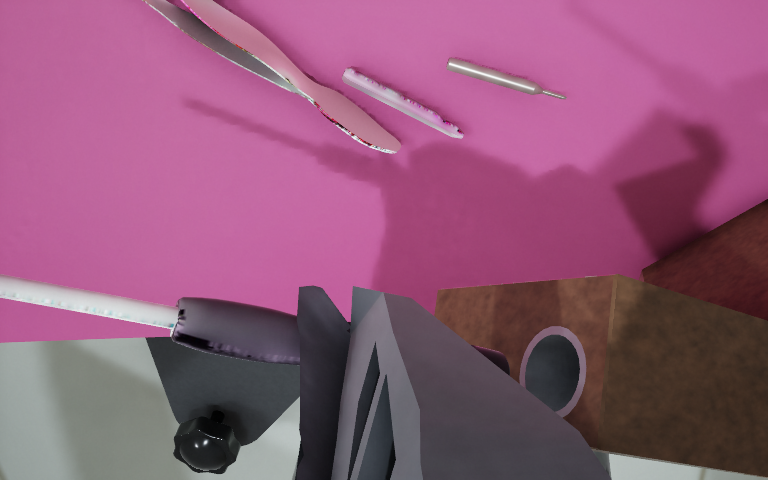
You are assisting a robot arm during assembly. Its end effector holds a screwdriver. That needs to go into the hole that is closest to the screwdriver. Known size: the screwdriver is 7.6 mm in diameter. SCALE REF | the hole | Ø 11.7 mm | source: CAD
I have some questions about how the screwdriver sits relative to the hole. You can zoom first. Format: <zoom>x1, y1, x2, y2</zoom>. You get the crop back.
<zoom>420, 250, 620, 450</zoom>
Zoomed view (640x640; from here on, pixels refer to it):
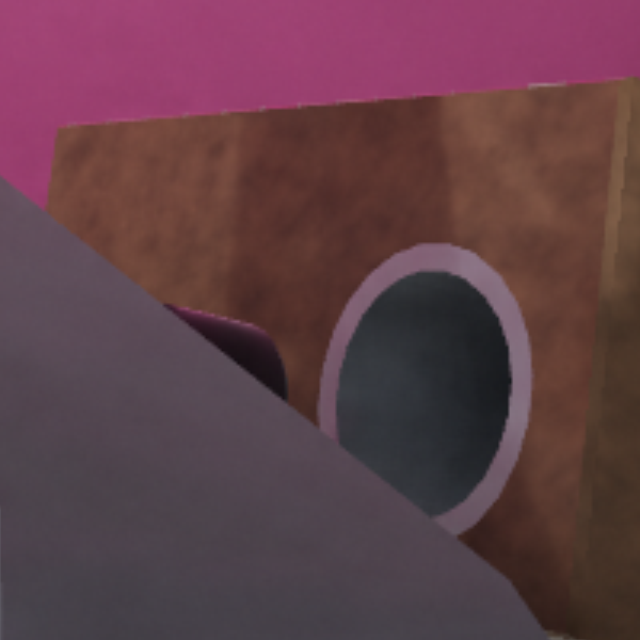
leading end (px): [249, 404]
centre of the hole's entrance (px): [420, 393]
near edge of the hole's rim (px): [510, 412]
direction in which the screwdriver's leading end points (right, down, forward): [0.89, 0.22, 0.41]
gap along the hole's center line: 10.2 mm
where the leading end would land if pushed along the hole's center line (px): [416, 438]
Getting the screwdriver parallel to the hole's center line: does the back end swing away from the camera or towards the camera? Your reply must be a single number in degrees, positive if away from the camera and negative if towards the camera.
-6
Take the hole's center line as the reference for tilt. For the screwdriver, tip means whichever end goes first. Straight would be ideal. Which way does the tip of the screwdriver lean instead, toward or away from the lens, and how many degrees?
Toward the lens, 6°
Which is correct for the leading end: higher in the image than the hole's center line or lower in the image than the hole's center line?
lower
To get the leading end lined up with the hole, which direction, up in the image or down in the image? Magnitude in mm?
up, 2.1 mm
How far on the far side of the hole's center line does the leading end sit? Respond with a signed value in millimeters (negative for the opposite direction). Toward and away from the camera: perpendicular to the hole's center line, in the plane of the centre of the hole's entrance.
-0.2
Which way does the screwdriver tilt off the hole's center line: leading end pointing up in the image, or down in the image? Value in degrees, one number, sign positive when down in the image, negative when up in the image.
-1
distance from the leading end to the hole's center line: 2.1 mm
